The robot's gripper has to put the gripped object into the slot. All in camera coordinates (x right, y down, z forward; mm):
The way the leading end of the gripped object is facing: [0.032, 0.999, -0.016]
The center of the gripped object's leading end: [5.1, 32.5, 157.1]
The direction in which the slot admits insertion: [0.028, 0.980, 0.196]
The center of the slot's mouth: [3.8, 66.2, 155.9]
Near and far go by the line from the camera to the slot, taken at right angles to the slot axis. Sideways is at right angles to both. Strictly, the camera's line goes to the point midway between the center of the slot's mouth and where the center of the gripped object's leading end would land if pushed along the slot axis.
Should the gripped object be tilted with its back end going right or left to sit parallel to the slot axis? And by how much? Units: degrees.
0 deg

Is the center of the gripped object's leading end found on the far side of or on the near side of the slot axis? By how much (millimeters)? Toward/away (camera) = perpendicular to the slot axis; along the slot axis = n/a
Far side, 8 mm

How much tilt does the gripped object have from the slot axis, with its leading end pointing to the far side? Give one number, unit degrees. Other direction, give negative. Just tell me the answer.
-12

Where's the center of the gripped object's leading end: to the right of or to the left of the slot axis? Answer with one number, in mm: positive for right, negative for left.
2
